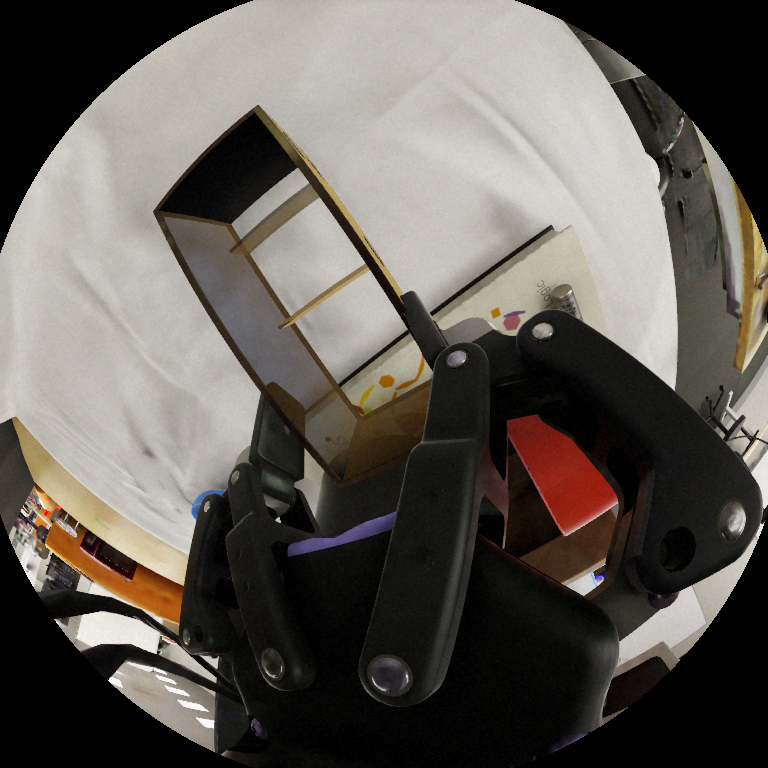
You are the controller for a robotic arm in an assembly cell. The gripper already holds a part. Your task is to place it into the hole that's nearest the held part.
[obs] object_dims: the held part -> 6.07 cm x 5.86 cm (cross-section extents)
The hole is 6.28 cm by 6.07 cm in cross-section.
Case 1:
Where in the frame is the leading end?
[403, 424]
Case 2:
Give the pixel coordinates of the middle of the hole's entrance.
[520, 519]
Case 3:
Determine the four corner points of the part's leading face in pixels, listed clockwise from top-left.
[360, 422], [450, 373], [474, 427], [340, 489]
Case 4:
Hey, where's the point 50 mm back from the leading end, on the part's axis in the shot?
[342, 335]
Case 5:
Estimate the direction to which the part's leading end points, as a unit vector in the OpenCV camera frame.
[0.53, 0.80, 0.28]
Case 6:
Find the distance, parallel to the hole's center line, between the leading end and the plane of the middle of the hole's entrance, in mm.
146.7 mm
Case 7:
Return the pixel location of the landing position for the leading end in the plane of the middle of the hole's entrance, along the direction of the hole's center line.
[507, 516]
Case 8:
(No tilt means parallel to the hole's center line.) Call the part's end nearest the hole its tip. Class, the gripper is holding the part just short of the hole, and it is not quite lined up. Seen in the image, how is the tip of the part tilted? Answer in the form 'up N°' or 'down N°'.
down 15°
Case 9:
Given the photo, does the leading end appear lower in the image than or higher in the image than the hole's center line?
Higher
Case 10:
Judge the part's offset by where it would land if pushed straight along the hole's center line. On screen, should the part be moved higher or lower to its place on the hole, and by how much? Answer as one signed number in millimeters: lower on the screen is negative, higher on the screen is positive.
-7.0 mm
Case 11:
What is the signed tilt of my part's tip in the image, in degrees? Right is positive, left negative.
-6°
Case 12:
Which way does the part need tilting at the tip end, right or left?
Right
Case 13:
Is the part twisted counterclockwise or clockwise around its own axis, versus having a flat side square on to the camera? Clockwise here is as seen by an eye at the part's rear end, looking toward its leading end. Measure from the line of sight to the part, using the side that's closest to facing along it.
Clockwise
